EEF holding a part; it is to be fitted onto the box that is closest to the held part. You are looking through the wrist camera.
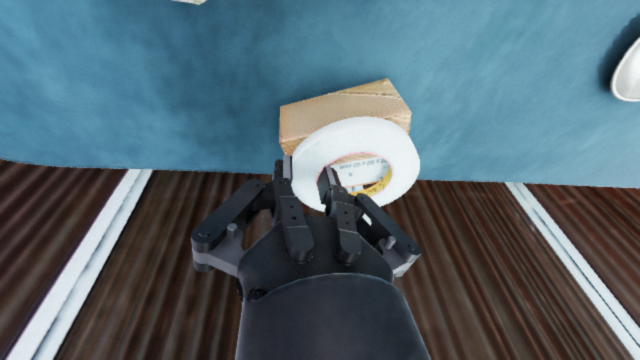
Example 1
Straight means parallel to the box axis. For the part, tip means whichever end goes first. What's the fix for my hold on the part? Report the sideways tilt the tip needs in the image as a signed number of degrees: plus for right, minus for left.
-2°
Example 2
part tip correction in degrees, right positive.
-2
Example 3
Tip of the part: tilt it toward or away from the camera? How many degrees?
Away, 2°
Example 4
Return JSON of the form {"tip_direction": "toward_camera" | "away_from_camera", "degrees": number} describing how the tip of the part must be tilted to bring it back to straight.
{"tip_direction": "away_from_camera", "degrees": 2}
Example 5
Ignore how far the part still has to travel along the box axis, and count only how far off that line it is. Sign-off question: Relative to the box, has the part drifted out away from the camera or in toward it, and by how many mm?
Out away from the camera, 6.2 mm
